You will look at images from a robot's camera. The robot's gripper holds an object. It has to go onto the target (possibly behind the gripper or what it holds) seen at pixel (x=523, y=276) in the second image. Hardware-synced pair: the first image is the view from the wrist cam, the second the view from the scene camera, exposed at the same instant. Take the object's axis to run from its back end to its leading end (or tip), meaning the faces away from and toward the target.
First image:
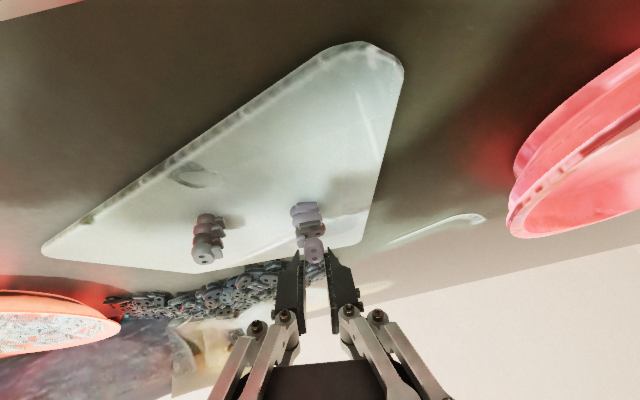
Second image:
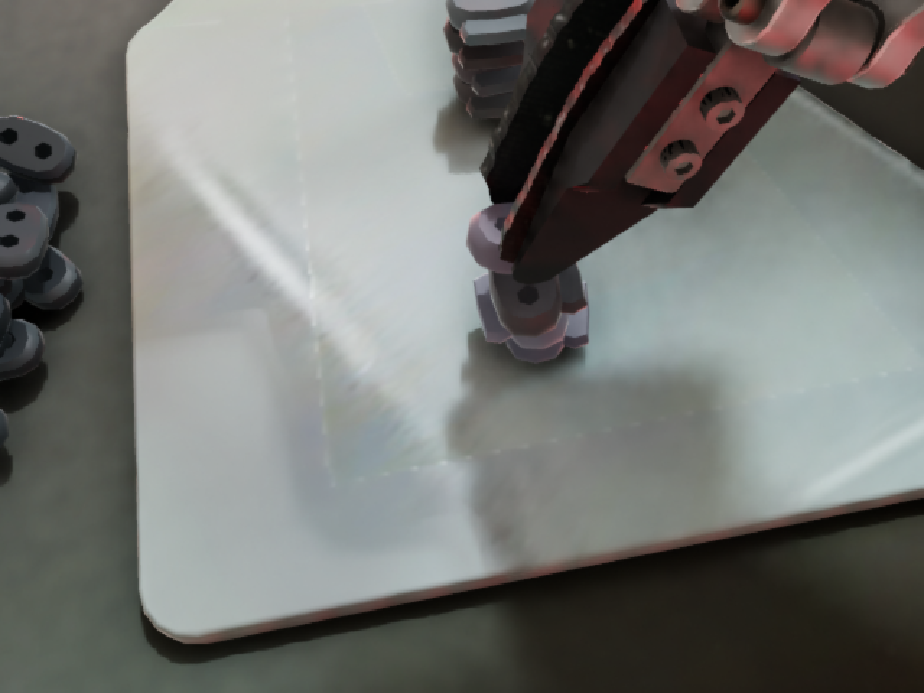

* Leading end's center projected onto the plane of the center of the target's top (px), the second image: (523, 275)
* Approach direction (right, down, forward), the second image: [0.10, 0.48, 0.87]
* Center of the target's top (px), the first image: (311, 235)
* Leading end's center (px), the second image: (521, 250)
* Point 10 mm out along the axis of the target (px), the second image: (521, 248)
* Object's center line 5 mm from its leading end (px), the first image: (313, 252)
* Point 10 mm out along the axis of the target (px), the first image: (314, 248)
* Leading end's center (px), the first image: (313, 246)
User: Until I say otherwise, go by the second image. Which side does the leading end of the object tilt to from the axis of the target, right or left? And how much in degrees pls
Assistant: Left, 15 degrees
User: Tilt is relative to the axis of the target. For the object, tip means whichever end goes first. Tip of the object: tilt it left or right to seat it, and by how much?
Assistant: Right by 15°
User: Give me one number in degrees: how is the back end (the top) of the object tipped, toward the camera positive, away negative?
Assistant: -8°
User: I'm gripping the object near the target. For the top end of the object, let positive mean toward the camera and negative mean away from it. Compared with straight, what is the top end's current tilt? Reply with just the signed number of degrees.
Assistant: -8
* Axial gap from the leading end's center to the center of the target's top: 0.88 cm
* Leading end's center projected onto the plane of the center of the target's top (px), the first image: (311, 235)
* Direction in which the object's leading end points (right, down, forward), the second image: [-0.16, 0.60, 0.79]
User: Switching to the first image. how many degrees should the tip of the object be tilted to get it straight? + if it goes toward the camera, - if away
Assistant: +16°
